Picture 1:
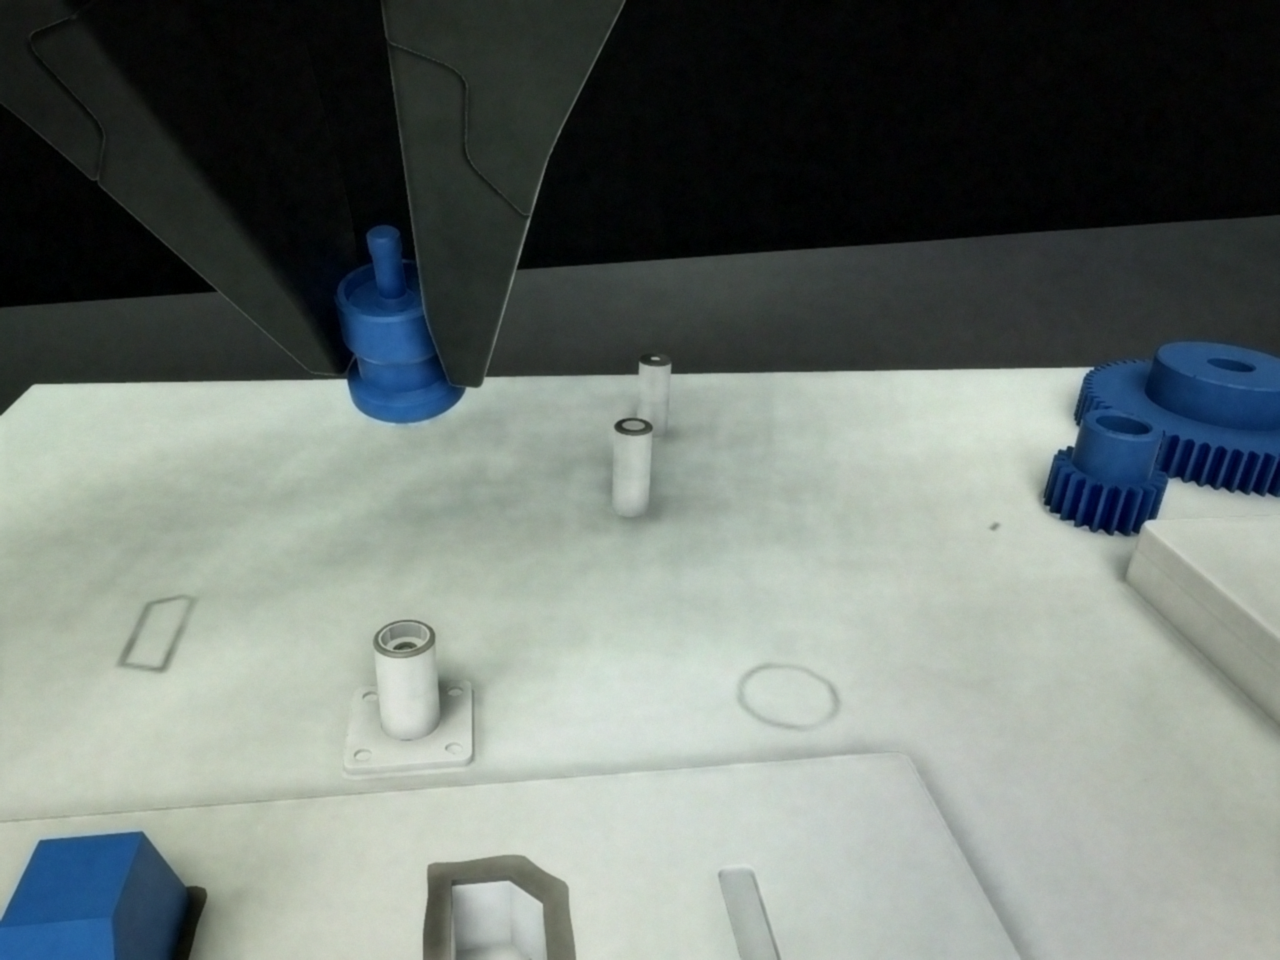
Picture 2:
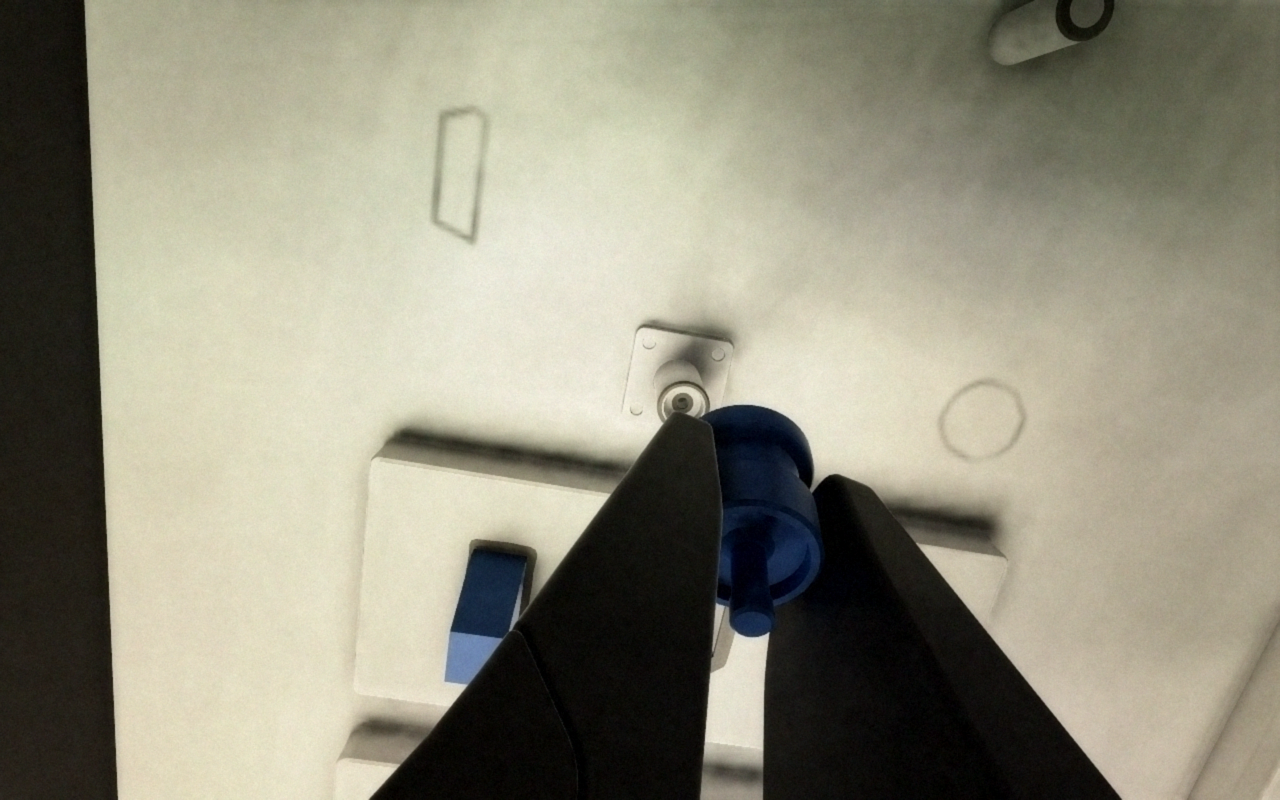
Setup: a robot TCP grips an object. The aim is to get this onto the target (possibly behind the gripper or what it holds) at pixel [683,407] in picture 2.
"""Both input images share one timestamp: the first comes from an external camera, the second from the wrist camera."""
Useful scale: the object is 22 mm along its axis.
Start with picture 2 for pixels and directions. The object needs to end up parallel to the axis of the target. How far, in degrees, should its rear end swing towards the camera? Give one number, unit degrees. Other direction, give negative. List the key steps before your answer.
If it were straight, the object would be seen about 24° from end-on
It's seen about 36° from end-on
Its rear end leans 36 - 24 = 12° farther from the camera, so its leading end points closer to the camera
Answer: 12

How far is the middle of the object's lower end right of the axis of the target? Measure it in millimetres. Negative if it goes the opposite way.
4.9

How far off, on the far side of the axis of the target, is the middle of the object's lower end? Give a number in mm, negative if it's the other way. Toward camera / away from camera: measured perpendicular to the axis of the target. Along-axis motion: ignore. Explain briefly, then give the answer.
Picture 2: leading end at (742, 459), target at (683, 407)
Picture 1: leading end at (409, 389), target at (404, 636)
Let g be the gap along the axis, d the offset away from picture 2's camera, and s the offset to the right in picture 2
s ≈ 4.9 mm
In picture 2 it looks 7.0 mm out along the axis: 0.31 g + 0.95 d - 0.07 s = 7.0
In picture 1 it looks 30.9 mm out along the axis: 0.81 g - 0.53 d + 0.23 s = 30.9
Solving: g = 34.5 mm, d = -3.5 mm
Answer: -3.5

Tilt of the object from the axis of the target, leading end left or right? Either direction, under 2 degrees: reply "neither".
right

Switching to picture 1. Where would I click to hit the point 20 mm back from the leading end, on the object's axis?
(385, 249)

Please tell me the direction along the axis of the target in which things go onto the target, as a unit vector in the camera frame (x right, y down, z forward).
[-0.04, 0.89, 0.46]

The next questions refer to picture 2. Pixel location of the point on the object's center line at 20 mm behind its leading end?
(751, 602)

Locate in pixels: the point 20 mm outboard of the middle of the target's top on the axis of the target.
(695, 453)

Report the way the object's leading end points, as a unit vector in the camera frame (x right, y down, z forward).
[0.09, -0.52, 0.85]

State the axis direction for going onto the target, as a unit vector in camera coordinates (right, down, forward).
[-0.02, -0.29, 0.96]

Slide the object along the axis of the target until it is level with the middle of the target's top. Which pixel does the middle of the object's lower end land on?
(706, 377)

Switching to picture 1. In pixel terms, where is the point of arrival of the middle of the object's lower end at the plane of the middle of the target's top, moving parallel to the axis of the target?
(424, 612)
